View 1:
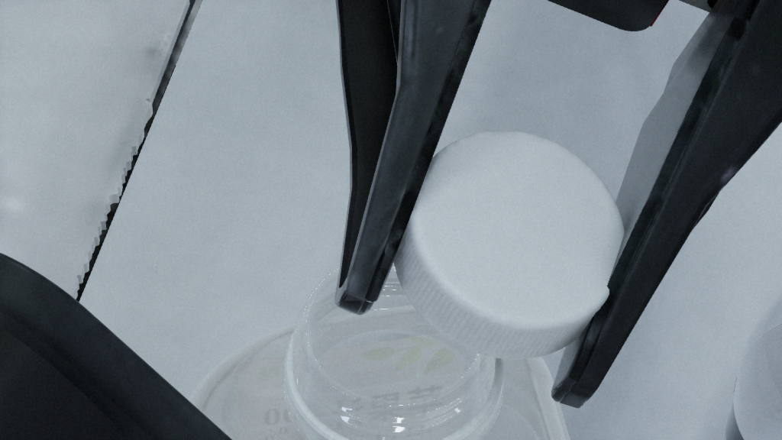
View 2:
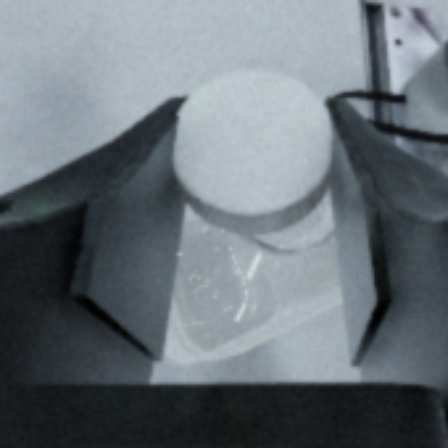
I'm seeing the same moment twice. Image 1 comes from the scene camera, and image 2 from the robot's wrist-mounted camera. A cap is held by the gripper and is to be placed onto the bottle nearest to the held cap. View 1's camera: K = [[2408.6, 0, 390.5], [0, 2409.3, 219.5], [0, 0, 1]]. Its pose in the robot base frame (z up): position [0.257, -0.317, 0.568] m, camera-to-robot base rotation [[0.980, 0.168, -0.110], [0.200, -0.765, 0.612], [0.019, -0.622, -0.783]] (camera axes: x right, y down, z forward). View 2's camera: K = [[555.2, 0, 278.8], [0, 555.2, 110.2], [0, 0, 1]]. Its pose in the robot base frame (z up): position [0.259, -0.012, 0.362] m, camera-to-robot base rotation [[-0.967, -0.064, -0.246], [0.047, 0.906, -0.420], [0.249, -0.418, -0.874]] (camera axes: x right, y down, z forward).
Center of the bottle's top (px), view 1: [395, 327]
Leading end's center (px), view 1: [499, 258]
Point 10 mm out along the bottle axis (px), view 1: [396, 294]
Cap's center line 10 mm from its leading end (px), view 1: [516, 231]
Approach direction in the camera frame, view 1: [-0.02, 0.62, 0.78]
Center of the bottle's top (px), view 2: [298, 176]
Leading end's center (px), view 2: [254, 159]
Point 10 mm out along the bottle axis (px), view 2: [308, 164]
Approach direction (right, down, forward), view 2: [-0.25, 0.42, 0.87]
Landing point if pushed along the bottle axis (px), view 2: [238, 185]
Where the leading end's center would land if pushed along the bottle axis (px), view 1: [493, 329]
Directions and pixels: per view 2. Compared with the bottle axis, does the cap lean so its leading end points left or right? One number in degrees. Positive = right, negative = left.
15
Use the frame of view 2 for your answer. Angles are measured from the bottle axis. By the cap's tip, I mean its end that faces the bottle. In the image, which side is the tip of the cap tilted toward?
Right
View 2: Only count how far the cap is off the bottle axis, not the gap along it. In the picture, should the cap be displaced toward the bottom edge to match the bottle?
No
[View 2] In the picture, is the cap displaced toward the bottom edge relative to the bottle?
Yes
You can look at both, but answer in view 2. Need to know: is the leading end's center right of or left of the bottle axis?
Left
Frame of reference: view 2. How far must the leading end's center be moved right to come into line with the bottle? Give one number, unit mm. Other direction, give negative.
17
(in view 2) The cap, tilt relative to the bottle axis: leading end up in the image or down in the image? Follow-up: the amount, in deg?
Down, 6°
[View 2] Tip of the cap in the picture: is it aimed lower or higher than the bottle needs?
lower
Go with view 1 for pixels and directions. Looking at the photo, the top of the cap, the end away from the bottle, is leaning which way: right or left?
right
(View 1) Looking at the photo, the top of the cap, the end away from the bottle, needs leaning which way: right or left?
left
